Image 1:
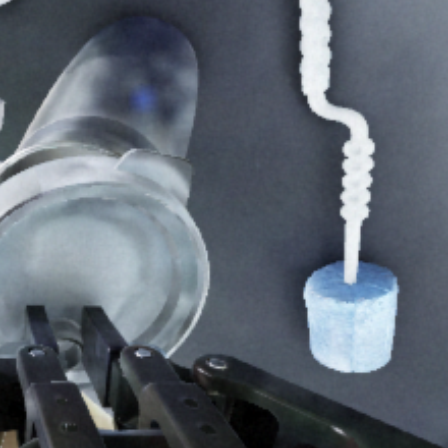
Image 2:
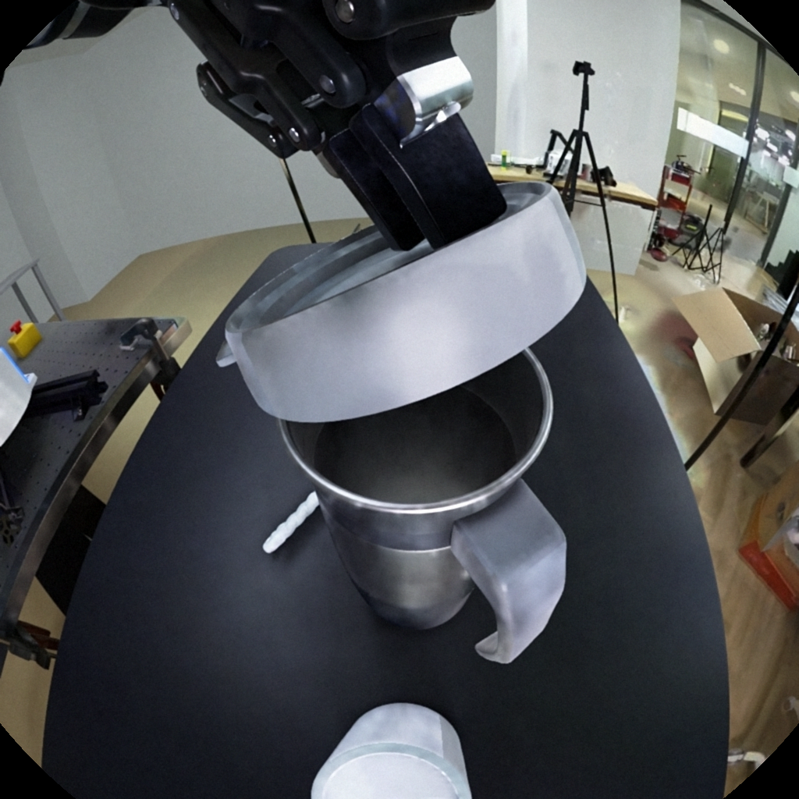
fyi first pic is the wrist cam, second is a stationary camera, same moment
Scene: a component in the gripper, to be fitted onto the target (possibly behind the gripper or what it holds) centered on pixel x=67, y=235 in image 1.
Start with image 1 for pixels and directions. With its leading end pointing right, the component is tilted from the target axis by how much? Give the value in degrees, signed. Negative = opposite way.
-18
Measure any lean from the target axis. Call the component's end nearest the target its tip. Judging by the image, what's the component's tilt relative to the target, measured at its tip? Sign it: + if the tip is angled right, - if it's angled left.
-18°
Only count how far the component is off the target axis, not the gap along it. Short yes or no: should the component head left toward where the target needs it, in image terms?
Yes
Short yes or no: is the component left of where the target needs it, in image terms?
No
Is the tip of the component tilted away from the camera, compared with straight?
Yes
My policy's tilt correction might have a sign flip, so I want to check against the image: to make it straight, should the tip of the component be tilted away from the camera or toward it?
The tip should be tilted toward the camera.
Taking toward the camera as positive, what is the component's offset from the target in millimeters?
-2 mm
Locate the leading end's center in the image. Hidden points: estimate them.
(72, 273)
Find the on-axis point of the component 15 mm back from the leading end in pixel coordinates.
(79, 292)
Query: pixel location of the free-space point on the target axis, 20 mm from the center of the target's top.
(56, 262)
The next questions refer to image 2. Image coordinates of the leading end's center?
(407, 304)
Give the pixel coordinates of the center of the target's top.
(412, 378)
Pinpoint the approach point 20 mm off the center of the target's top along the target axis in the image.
(410, 322)
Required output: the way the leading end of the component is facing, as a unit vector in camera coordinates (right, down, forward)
[0.39, 0.75, 0.53]
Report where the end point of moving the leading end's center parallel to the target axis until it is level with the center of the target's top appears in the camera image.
(409, 361)
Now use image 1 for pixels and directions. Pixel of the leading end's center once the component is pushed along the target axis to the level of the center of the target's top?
(83, 245)
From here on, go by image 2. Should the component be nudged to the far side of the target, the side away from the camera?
No
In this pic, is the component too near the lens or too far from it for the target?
Too far
